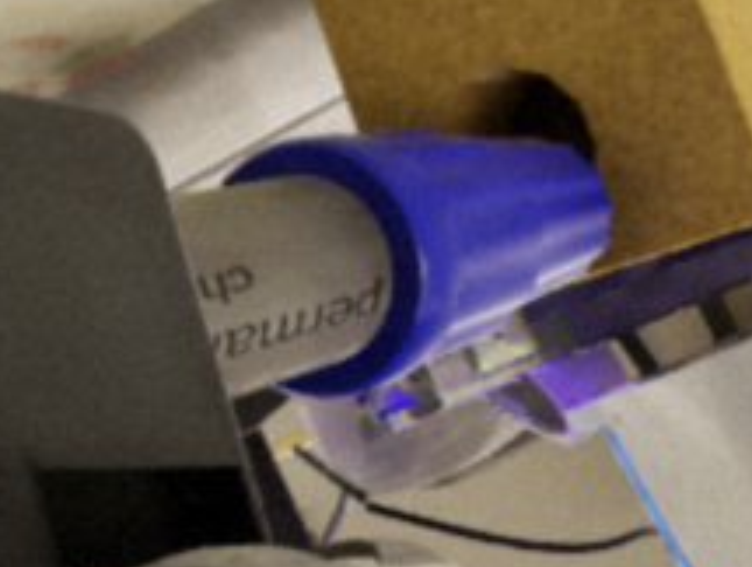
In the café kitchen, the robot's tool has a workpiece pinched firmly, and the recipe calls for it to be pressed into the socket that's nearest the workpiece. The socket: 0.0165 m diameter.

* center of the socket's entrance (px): (511, 153)

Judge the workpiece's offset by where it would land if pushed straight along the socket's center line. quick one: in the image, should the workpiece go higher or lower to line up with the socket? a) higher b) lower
a

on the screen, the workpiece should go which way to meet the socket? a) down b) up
b
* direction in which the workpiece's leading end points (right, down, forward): [0.57, 0.03, 0.82]
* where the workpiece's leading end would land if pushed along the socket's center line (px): (552, 207)
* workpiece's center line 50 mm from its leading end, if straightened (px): (307, 262)
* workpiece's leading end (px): (548, 208)
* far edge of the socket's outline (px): (433, 168)
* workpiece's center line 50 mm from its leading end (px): (306, 269)

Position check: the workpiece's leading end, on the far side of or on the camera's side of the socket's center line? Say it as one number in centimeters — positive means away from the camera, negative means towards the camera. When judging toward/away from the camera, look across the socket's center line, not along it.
-0.29

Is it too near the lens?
Yes
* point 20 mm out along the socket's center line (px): (427, 166)
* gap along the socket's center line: 0.10 cm

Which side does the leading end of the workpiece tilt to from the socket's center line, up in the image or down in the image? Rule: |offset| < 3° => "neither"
neither

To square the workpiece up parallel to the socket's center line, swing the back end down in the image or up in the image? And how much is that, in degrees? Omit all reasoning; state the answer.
up, 0.6°
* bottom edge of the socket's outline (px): (530, 240)
